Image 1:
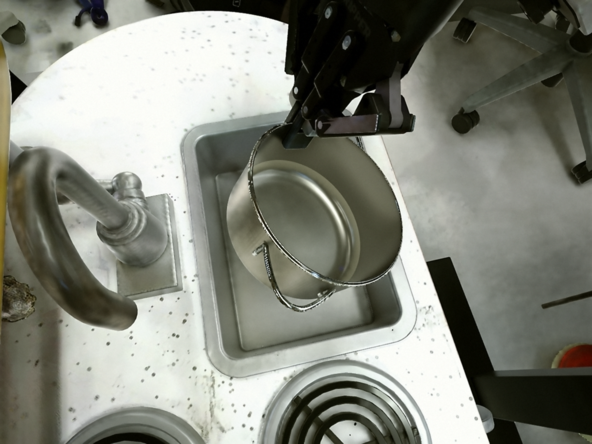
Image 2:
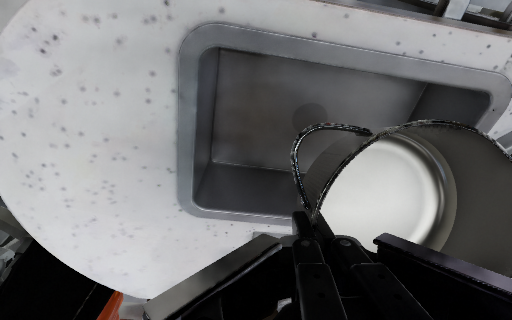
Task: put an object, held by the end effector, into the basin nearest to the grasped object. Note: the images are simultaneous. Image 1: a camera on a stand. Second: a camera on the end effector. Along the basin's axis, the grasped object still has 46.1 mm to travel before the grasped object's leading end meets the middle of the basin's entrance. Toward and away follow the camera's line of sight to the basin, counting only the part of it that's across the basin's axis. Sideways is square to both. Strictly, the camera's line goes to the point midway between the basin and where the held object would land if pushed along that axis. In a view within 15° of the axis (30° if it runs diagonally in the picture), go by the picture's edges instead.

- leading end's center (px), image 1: [290, 231]
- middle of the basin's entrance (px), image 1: [289, 222]
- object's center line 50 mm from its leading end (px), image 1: [324, 204]
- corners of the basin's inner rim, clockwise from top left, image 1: [191, 137], [340, 113], [404, 322], [223, 363]
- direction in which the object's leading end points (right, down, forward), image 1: [-0.50, 0.42, 0.76]
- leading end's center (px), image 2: [368, 204]
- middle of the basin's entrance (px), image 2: [324, 159]
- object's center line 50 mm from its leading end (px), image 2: [410, 229]
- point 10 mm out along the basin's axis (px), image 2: [327, 166]
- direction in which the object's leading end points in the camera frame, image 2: [-0.10, -0.14, 0.99]
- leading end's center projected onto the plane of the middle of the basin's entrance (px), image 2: [351, 167]
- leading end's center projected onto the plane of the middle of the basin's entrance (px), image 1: [289, 249]

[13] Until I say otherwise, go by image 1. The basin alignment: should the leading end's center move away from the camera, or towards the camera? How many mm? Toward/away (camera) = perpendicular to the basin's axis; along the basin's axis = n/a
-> away, 26.7 mm

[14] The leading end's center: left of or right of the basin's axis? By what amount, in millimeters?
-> right, 1.8 mm

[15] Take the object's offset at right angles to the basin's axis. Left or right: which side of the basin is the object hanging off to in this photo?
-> right

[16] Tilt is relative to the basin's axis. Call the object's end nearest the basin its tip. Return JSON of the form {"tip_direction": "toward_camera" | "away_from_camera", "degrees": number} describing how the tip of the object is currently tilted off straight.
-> {"tip_direction": "toward_camera", "degrees": 7.8}

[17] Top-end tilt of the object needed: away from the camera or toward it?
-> The top end needs tilting 7.8° toward the camera.

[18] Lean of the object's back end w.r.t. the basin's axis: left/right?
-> right
